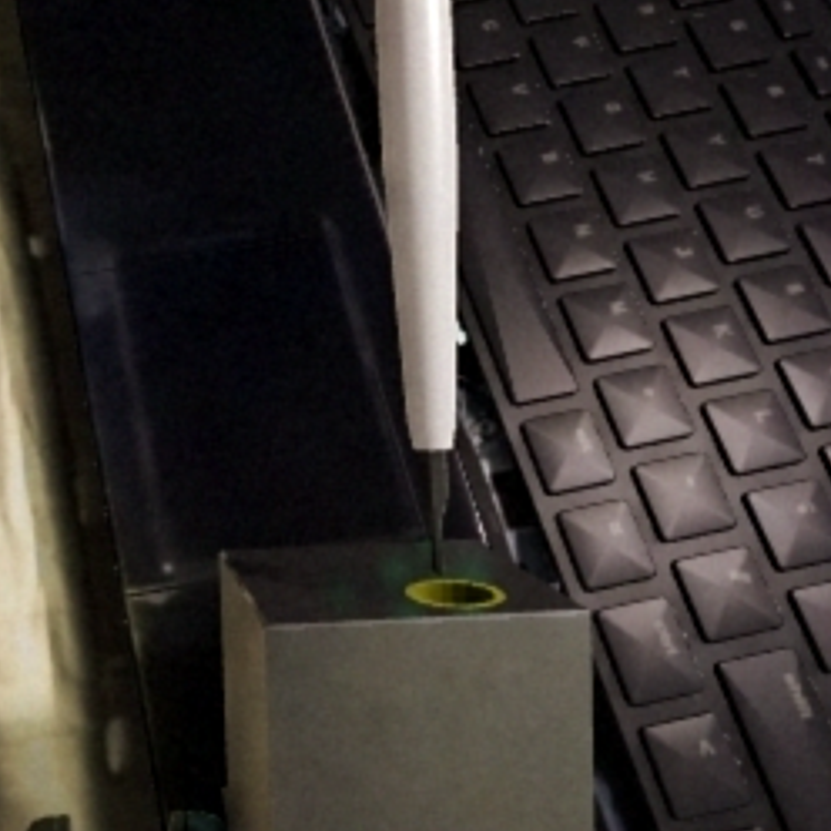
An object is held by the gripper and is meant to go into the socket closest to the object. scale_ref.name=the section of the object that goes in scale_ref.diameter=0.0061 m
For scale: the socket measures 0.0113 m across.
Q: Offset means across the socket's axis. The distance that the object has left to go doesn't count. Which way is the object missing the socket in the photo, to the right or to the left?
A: It's missing it to the left.
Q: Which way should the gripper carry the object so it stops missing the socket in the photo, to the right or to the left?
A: It should carry it to the right.
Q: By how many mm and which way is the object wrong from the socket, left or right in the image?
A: 2 mm left
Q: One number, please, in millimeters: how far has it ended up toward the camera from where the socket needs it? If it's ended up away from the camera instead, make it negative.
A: +3 mm
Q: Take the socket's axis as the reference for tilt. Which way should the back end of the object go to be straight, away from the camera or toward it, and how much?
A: Toward the camera, 4 degrees.
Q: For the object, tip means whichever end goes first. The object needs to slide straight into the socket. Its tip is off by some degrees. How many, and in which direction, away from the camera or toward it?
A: 4 degrees, toward the camera.
